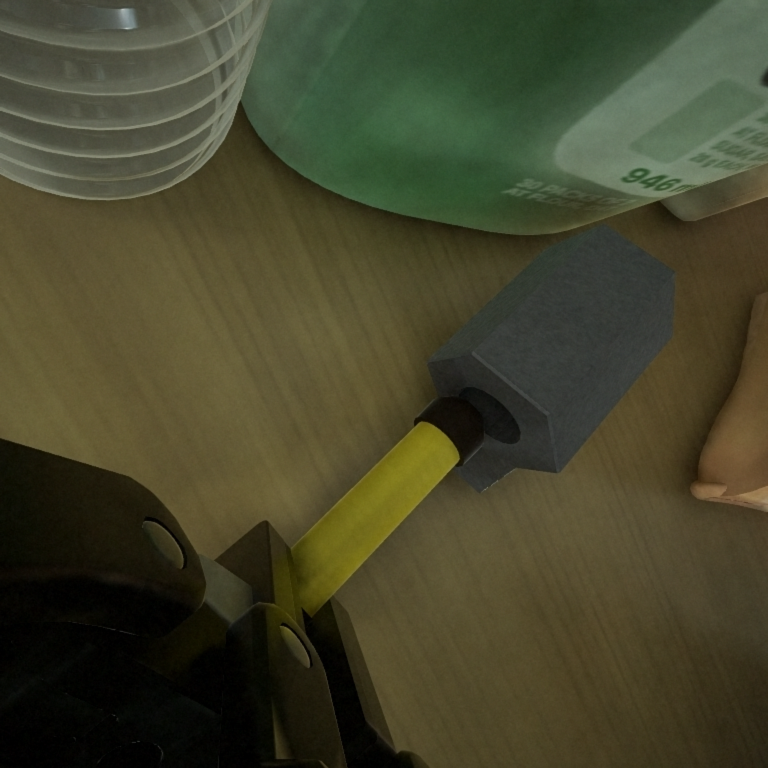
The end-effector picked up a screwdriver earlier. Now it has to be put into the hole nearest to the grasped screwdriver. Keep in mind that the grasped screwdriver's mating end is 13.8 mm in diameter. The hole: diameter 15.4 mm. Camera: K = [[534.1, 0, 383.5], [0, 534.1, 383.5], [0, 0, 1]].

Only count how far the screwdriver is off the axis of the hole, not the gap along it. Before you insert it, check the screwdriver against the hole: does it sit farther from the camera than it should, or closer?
Farther
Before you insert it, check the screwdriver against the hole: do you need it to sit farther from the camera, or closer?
Closer
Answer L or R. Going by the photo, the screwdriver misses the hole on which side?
L
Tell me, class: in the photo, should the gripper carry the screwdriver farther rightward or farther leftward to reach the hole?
It should carry it farther rightward.
